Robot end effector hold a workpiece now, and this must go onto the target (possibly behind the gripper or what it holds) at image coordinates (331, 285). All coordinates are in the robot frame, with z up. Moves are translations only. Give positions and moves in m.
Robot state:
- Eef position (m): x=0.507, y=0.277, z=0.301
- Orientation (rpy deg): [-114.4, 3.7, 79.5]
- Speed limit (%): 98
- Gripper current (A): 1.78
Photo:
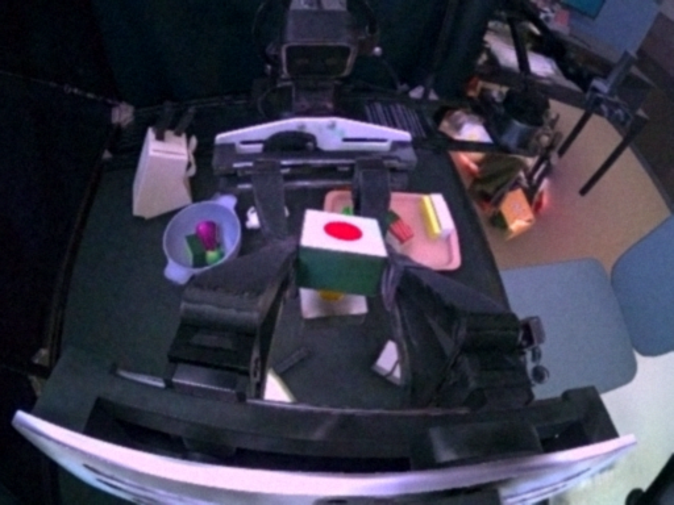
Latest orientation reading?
[-114.4, 3.7, 79.5]
